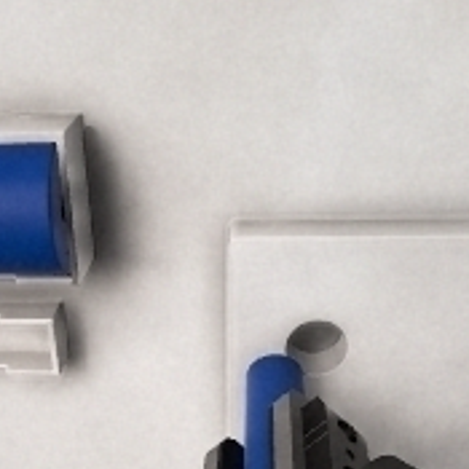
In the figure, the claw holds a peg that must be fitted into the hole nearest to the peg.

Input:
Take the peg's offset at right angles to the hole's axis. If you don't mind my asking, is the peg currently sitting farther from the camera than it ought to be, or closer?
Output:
farther
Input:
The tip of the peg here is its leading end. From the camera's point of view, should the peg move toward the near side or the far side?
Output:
Toward the near side.
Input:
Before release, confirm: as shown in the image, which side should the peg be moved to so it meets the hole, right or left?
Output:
Right
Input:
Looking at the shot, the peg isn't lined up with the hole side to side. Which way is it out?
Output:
Left
